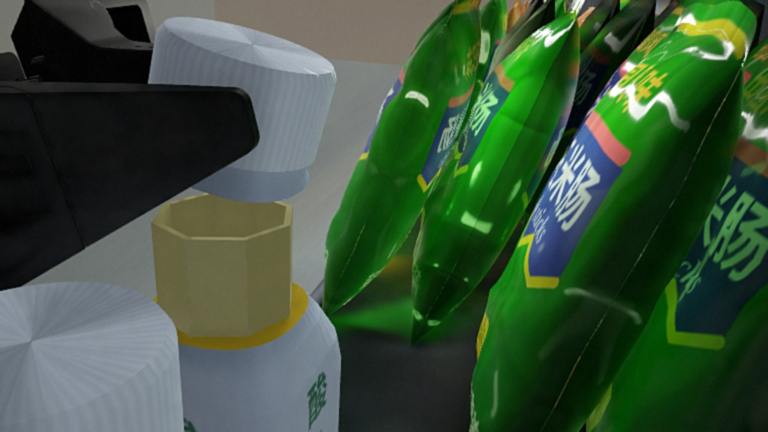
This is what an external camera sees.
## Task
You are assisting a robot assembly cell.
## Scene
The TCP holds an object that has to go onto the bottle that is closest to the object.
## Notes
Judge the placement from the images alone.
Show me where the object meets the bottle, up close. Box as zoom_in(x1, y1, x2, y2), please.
zoom_in(90, 20, 370, 300)
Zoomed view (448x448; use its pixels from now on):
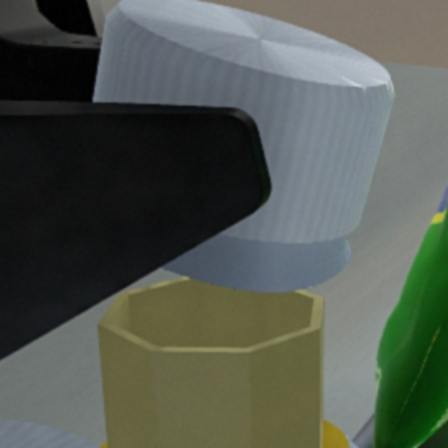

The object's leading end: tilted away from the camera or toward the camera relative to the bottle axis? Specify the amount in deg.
away, 6°

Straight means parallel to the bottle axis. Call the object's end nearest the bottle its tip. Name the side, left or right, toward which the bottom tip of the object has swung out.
left

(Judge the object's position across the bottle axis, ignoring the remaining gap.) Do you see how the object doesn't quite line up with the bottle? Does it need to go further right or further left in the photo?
It needs to go further left.

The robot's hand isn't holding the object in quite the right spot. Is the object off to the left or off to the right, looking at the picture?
It's off to the right.

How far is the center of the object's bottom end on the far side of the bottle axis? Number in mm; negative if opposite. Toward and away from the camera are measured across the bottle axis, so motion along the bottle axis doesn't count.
3

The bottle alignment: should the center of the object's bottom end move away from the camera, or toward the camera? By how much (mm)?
toward, 3 mm

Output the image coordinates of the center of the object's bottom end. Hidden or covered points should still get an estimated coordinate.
(219, 227)

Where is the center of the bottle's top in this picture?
(216, 310)

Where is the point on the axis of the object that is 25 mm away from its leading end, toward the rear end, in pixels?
(257, 49)

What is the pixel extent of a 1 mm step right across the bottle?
7.4

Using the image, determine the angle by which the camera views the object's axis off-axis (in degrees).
68°

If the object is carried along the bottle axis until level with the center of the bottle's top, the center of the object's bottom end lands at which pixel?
(221, 303)

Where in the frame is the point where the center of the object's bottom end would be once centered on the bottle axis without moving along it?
(214, 232)
